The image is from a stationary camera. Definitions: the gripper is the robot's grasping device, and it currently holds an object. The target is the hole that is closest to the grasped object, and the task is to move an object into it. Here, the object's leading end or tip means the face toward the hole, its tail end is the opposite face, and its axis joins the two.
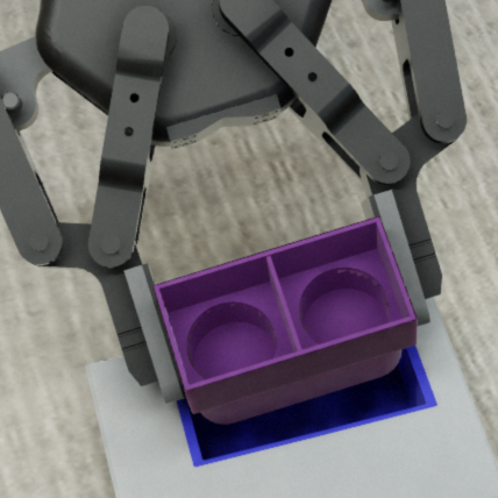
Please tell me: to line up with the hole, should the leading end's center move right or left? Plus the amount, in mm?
2 mm right
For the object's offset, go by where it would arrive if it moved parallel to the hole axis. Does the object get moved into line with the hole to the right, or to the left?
right
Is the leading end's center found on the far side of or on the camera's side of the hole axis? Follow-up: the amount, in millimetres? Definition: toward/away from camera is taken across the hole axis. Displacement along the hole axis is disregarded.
6 mm to the far side
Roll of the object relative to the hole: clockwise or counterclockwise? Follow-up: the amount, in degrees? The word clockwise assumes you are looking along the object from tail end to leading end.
2° counterclockwise
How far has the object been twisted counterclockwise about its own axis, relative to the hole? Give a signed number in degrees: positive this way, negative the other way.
2
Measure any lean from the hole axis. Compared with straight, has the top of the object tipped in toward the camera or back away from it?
It has tipped 11 degrees in toward the camera.
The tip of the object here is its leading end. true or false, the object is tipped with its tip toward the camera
false
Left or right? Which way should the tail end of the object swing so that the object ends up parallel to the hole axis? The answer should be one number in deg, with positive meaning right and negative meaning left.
2
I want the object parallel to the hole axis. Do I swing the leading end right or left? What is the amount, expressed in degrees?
2° left
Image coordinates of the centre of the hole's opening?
(300, 383)
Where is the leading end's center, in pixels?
(292, 355)
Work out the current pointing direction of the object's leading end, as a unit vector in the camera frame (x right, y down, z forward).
[0.05, 0.36, 0.93]
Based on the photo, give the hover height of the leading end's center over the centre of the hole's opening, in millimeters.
5
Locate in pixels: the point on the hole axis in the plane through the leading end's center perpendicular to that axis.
(299, 374)
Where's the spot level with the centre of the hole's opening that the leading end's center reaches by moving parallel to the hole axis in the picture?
(293, 365)
